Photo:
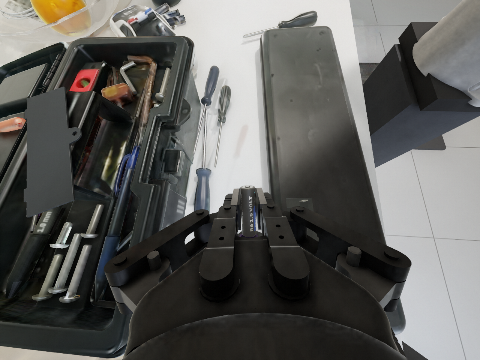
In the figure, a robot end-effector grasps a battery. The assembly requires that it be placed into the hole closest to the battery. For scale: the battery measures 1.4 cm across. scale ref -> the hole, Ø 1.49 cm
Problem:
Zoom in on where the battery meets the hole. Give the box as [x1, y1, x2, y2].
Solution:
[180, 160, 280, 260]
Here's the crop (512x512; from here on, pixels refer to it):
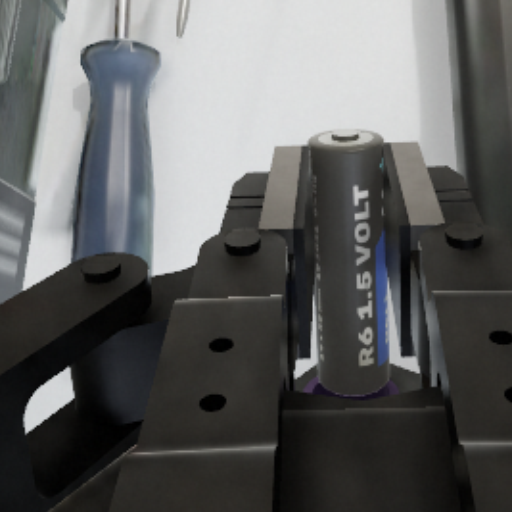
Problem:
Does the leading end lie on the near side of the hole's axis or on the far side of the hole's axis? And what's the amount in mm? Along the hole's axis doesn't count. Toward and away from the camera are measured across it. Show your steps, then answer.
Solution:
Leading end at (353, 378), hole at (350, 394)
Gap along the axis ≈ 1.0 mm
Pushed straight in, it lands at (354, 382)
Its miss has a component of 11.3 px to the far side
Scale that way ≈ 2.87 px/mm
Offset = 11.3 / 2.87 = 3.9 mm
Answer: 3.9 mm to the far side
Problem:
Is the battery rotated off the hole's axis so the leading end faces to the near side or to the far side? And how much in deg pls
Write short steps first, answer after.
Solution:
Leading end at (353, 378)
30 mm back along its center line: (348, 233)
If it were straight, that would be at (350, 232)
The difference has a component of 0.2 px to the near side
At about 2.01 px/mm, that's 0.2 / 2.01 = 0.1 mm
Its rear end leans asin(0.1 / 30) = 0° that way
Answer: 0 degrees
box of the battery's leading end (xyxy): [318, 359, 389, 398]
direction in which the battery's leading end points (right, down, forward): [0.04, 0.97, 0.23]
